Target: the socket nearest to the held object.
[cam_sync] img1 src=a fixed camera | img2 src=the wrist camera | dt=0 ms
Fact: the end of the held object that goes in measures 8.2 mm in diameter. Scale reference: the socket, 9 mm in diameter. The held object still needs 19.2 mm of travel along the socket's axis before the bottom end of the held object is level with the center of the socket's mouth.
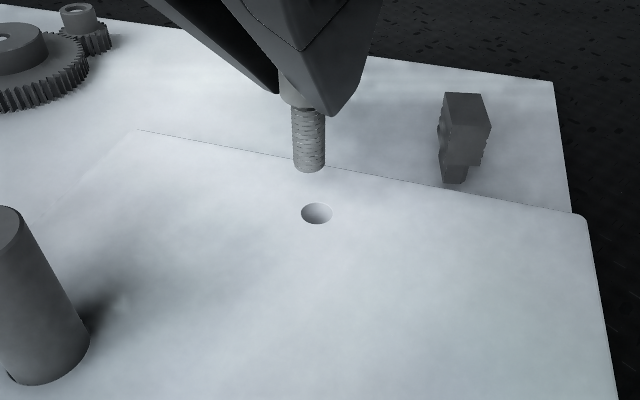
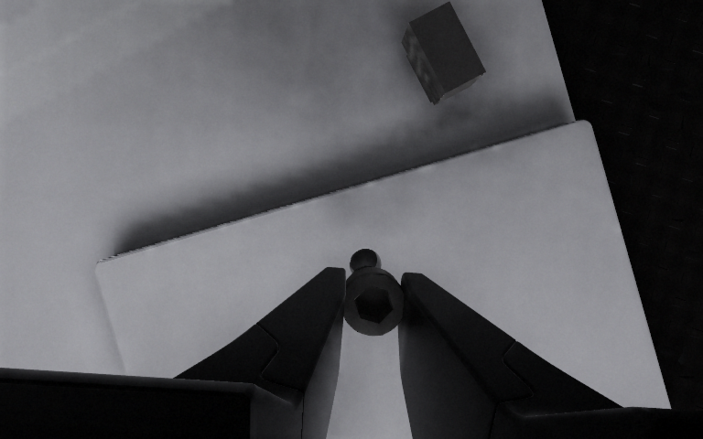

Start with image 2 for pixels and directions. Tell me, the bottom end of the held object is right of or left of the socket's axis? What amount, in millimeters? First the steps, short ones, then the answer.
Leading end at (365,281), socket at (365,264)
Gap along the axis ≈ 19.2 mm
Pushed straight in, it lands at (362,272)
Its miss has a component of 3.4 px left
Scale that way ≈ 3.46 px/mm
Offset = 3.4 / 3.46 = 1.0 mm
Answer: Left, 1.0 mm
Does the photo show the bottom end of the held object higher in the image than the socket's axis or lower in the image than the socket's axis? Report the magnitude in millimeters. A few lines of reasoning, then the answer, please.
Leading end at (365,281), socket at (365,264)
Gap along the axis ≈ 19.2 mm
Pushed straight in, it lands at (362,272)
Its miss has a component of 8.4 px down in the image
Scale that way ≈ 3.45 px/mm
Offset = 8.4 / 3.45 = 2.4 mm
Answer: Lower, 2.4 mm
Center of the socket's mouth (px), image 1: (316,212)
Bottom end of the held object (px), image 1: (309,163)
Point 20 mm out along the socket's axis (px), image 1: (317,157)
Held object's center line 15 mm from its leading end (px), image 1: (308,113)
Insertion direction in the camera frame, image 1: [-0.01, 0.74, 0.67]
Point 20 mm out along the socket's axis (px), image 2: (370,272)
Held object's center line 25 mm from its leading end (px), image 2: (372,301)
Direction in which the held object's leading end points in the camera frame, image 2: [-0.03, -0.04, 1.00]
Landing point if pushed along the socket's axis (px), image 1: (309,216)
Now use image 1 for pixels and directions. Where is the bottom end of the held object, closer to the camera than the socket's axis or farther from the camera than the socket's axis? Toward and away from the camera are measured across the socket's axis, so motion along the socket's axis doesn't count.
Closer
